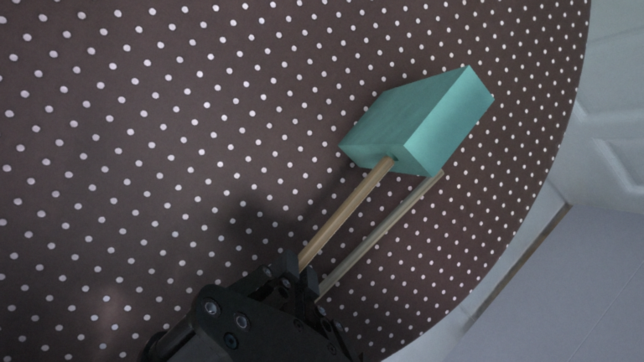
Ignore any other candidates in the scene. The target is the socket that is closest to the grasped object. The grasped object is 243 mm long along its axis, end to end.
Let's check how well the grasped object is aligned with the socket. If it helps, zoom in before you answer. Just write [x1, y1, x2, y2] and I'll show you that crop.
[330, 120, 430, 220]
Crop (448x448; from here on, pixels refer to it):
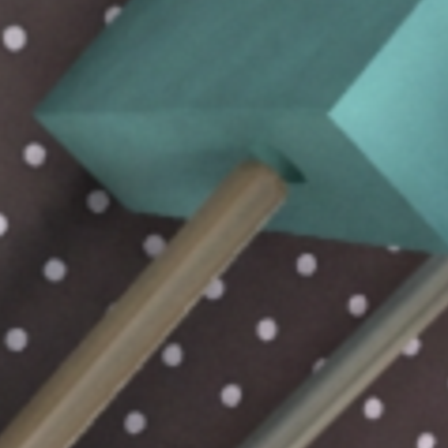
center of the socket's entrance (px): (277, 163)
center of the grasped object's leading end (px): (270, 171)
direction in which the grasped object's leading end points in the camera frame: [0.66, -0.75, 0.07]
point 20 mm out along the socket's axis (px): (167, 296)
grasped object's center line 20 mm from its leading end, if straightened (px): (159, 306)
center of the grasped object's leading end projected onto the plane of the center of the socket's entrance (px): (280, 158)
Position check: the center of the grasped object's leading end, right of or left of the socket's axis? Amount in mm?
0.0 mm
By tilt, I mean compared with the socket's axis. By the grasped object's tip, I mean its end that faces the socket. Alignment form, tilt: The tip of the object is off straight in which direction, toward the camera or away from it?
The tip is off straight by 4° toward the camera.
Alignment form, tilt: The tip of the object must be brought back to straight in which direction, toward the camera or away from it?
The tip must be brought back 4° away from the camera.
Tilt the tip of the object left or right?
Left
